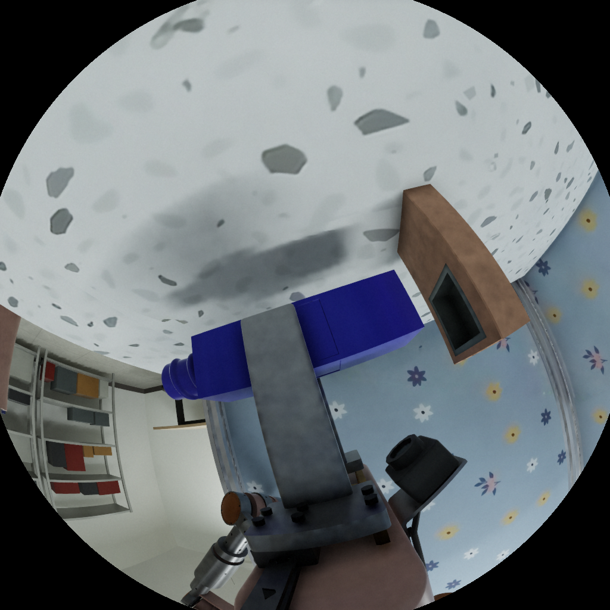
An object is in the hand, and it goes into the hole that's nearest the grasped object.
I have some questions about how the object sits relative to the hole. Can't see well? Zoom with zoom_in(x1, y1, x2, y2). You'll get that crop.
zoom_in(220, 110, 560, 450)
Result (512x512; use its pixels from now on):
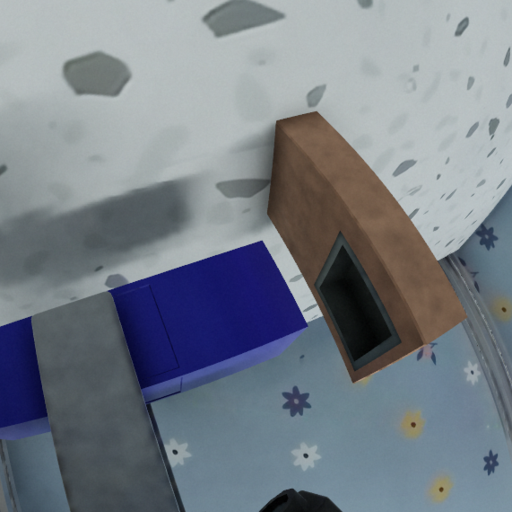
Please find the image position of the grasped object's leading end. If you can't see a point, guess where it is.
(272, 302)
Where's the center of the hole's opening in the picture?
(350, 308)
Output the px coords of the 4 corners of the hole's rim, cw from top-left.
(342, 244), (391, 335), (354, 361), (319, 288)
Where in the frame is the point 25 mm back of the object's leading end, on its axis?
(203, 327)
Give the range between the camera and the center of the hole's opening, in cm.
12.5 cm
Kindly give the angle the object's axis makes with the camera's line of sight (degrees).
67°
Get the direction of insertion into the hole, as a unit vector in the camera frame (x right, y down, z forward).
[0.93, -0.34, -0.12]
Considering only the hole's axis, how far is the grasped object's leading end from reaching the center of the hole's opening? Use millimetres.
27.9 mm
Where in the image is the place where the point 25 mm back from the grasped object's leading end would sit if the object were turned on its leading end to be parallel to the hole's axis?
(202, 328)
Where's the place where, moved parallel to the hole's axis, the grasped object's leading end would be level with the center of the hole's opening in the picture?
(341, 274)
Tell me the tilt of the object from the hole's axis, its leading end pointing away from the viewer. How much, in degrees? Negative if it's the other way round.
7
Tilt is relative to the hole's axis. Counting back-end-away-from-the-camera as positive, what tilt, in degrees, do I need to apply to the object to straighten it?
7 degrees
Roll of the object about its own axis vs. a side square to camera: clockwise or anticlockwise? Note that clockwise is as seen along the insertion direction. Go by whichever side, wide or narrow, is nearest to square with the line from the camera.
Anticlockwise
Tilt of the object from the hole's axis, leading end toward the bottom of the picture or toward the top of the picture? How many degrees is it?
0°
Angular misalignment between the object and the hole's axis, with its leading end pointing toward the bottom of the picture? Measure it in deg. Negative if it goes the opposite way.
0
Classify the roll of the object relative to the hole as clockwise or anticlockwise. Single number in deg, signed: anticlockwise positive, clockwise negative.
-1
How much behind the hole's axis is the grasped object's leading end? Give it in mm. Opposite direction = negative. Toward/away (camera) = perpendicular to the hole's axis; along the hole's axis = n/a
-2.4
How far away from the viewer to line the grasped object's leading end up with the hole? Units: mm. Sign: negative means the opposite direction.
2.4
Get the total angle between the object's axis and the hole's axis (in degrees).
7°
